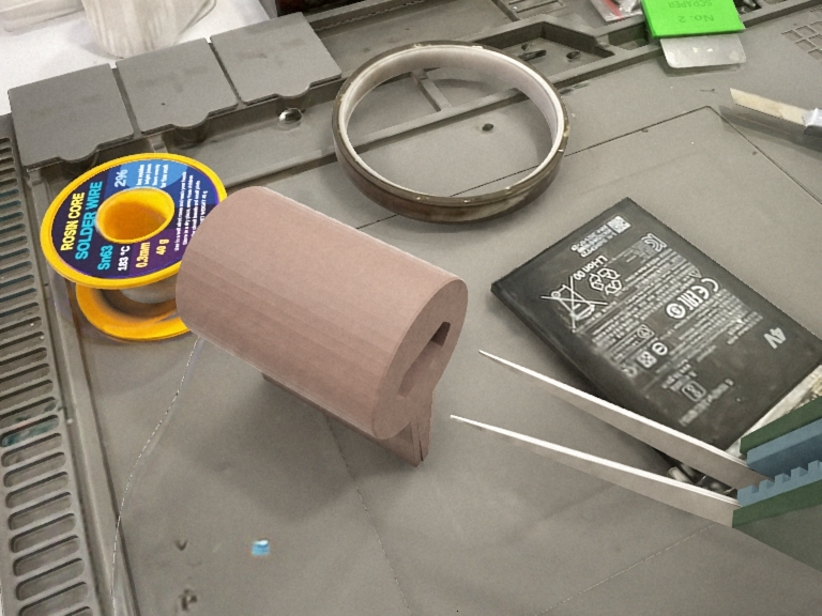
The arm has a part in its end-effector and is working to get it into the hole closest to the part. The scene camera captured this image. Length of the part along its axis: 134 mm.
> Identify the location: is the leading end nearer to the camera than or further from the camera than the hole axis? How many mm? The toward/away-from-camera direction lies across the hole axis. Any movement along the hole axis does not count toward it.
0 mm
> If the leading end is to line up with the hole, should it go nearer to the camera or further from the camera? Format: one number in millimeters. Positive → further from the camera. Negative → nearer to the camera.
0
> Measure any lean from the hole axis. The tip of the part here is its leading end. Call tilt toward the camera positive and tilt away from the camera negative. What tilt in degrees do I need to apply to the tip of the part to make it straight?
-11°
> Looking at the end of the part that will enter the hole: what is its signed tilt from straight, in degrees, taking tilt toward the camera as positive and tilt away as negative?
11°
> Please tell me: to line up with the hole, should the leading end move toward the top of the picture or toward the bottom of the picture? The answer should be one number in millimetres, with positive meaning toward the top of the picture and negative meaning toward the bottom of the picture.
0
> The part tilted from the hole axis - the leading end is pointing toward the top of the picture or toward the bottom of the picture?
Down
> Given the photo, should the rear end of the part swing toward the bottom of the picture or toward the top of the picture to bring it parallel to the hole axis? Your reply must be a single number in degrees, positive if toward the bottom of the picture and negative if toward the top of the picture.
5
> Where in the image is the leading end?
(465,382)
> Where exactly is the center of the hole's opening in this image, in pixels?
(424,360)
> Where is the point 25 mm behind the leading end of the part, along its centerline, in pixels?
(575,427)
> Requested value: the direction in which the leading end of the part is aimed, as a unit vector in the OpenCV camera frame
[-0.92, -0.37, 0.15]
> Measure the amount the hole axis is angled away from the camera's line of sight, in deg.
73
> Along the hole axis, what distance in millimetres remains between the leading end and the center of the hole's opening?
10 mm
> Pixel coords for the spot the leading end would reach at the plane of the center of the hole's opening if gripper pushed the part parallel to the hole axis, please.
(424,361)
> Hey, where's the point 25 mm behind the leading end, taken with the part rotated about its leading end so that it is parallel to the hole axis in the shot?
(571,437)
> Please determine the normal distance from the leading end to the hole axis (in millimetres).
0
